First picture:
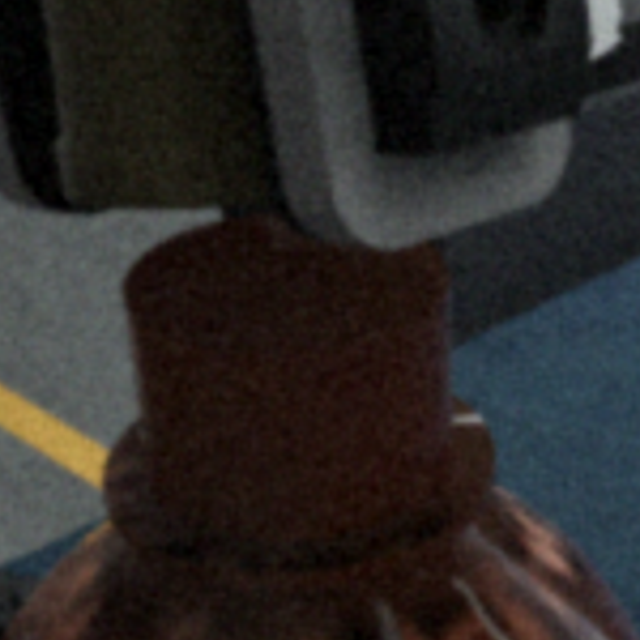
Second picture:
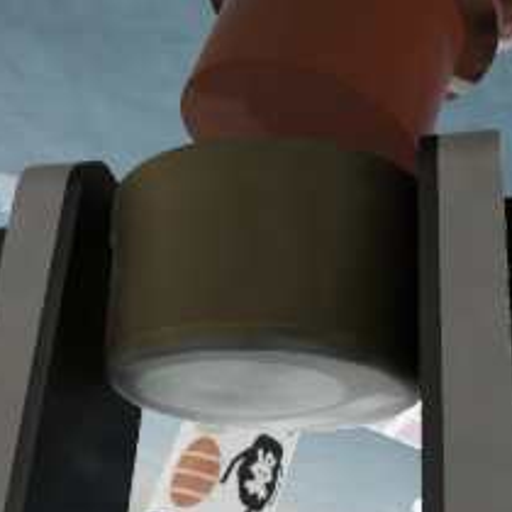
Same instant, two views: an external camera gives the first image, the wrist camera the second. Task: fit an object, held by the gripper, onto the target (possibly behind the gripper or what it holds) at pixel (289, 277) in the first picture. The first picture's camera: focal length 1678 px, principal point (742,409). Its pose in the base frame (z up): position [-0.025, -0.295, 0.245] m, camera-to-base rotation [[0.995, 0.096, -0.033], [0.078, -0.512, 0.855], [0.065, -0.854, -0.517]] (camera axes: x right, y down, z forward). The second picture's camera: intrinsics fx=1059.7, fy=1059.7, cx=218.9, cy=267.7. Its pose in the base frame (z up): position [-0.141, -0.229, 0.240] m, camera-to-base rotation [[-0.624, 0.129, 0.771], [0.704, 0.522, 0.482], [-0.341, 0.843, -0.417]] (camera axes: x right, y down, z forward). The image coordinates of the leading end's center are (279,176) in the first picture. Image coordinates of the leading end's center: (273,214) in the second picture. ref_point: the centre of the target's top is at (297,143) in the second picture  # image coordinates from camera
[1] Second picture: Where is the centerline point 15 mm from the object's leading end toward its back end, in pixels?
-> (266,362)

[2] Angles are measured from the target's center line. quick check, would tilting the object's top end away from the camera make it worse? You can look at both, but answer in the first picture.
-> yes

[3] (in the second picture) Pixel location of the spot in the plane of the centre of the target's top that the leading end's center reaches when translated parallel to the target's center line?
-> (300,144)

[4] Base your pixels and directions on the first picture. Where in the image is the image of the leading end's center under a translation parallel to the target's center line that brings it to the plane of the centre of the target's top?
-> (287,275)

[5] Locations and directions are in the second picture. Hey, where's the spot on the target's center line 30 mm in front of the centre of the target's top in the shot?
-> (191,413)

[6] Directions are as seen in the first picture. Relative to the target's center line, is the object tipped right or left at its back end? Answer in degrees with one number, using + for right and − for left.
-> -3

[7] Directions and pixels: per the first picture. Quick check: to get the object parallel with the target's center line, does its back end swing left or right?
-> Right

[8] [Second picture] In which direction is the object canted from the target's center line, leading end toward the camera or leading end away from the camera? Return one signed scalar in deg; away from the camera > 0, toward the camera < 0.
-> -1
